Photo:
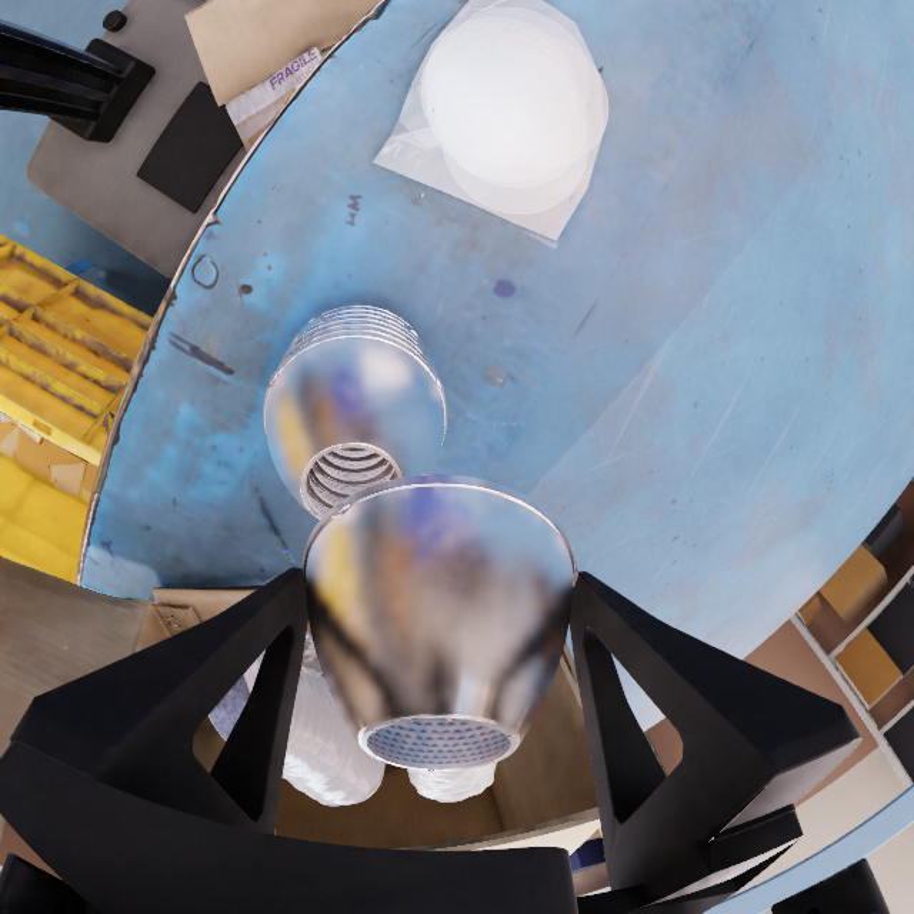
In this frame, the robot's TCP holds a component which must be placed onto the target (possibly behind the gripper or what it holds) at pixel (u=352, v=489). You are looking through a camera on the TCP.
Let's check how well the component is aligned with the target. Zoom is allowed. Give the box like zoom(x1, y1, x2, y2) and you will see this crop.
zoom(220, 310, 670, 760)
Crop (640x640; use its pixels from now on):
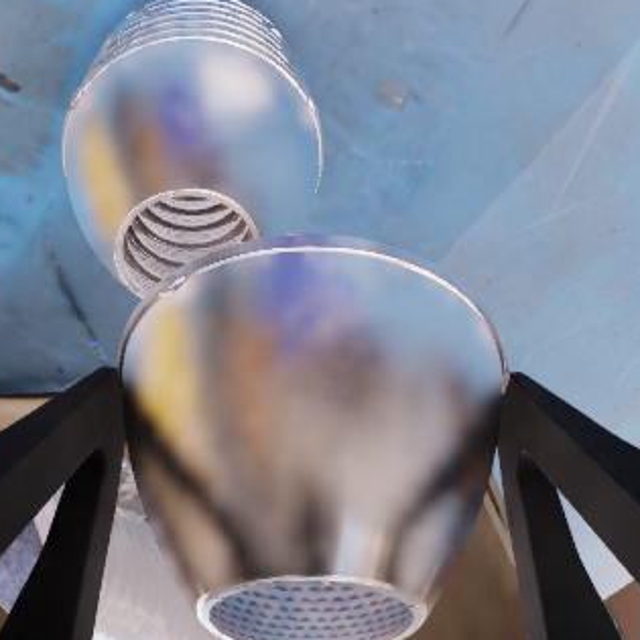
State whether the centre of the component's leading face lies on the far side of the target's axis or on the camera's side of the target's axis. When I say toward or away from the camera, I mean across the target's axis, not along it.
Far side
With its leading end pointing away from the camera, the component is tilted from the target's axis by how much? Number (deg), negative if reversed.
-1.1
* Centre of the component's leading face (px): (312, 392)
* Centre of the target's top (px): (188, 255)
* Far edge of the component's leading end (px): (314, 495)
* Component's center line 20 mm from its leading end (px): (311, 483)
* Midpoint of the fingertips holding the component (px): (311, 400)
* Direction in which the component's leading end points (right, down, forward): [-0.02, -0.54, 0.84]
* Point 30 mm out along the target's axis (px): (187, 354)
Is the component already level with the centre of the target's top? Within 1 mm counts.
No
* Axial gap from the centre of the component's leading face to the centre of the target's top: 31.7 mm
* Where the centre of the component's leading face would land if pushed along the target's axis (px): (291, 287)
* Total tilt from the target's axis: 9.0 deg
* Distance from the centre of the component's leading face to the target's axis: 24.0 mm
